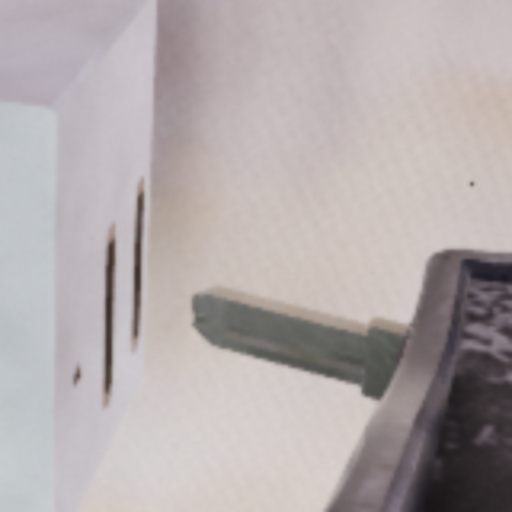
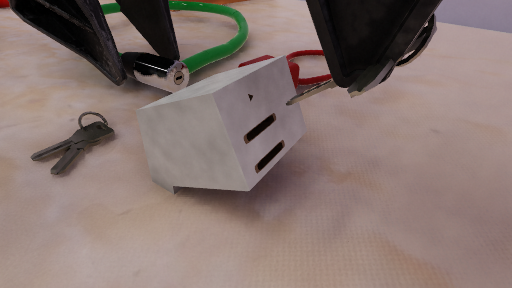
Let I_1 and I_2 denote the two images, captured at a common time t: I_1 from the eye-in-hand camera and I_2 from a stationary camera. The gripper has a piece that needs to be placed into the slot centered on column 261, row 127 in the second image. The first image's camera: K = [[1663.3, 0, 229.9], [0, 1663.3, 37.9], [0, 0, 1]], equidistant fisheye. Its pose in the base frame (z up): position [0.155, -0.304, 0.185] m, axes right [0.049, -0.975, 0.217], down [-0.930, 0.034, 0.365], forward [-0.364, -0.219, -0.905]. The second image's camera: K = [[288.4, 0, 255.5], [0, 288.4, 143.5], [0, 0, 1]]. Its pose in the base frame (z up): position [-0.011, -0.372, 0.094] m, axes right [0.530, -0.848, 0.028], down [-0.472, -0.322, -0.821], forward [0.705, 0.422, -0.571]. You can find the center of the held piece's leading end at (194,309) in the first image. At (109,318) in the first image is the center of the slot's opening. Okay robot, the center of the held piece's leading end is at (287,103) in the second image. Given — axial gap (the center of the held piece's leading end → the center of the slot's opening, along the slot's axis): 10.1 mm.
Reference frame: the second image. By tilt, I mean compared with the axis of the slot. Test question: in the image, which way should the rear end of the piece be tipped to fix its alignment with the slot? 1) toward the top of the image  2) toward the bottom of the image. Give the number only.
2

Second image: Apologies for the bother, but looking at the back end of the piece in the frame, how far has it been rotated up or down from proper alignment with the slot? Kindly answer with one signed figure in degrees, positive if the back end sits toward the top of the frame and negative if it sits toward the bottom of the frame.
+13°

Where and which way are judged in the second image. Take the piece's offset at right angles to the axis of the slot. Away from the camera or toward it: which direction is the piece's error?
Away from the camera.

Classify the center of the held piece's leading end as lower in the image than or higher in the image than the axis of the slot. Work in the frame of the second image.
Higher

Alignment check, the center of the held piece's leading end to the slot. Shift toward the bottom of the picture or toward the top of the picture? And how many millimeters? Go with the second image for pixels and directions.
Down, 7.3 mm

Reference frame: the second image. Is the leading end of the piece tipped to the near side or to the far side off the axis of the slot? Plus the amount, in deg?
Far side, 4°
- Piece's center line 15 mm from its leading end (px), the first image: (336,347)
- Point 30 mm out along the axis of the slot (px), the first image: (397,361)
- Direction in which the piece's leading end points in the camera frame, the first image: [-0.90, -0.18, 0.39]
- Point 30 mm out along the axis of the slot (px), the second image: (341,119)
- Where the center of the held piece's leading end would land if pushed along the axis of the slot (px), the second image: (264,106)
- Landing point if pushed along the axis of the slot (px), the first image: (94,294)

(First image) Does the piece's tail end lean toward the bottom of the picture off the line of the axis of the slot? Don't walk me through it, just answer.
Yes

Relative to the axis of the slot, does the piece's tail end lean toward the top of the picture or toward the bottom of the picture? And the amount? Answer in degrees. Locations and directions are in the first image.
Down, 6°

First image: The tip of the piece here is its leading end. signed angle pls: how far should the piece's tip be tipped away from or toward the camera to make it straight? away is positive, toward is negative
-12°
